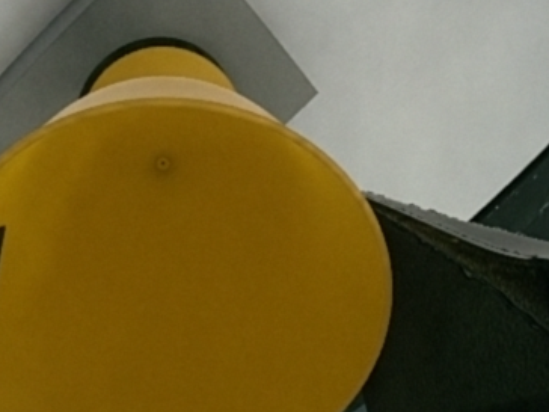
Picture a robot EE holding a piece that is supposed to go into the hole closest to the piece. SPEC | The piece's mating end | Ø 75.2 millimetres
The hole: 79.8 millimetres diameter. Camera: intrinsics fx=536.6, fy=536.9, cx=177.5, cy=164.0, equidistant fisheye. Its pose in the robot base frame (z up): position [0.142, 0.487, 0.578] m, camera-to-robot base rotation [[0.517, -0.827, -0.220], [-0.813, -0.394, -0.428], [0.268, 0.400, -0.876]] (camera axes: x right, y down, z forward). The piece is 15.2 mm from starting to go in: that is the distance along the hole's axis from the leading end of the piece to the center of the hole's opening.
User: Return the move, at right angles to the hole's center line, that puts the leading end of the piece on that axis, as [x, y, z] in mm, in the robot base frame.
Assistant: [0.4, -0.8, 0.0]

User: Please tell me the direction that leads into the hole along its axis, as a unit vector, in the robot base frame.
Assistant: [0.00, 0.00, -1.00]

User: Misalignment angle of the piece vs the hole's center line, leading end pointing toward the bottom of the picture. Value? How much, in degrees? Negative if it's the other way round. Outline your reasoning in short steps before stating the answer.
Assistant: Leading end at (162, 128)
50 mm back along its center line: (163, 156)
If it were straight, that would be at (194, 172)
The difference has a component of 17.3 px toward the top of the picture
At about 2.42 px/mm, that's 17.3 / 2.42 = 7.1 mm
Its tail end leans asin(7.1 / 50) = 8° that way, so its leading end points toward the bottom of the picture
=> 8

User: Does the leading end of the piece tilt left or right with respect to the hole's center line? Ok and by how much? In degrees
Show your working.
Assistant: Leading end at (162, 128)
50 mm back along its center line: (163, 156)
If it were straight, that would be at (194, 172)
The difference has a component of 30.2 px left
At about 2.58 px/mm, that's 30.2 / 2.58 = 11.7 mm
Its tail end leans asin(11.7 / 50) = 14° that way, so its leading end points right
=> 14° right

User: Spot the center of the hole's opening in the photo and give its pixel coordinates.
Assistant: (157, 117)

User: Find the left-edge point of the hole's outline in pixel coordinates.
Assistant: (75, 125)

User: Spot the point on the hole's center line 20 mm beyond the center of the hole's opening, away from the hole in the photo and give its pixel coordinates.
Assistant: (167, 131)

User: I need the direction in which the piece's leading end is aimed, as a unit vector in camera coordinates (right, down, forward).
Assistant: [-0.03, -0.28, 0.96]

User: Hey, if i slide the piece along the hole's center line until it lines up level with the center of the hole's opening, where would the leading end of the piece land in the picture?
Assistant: (155, 117)
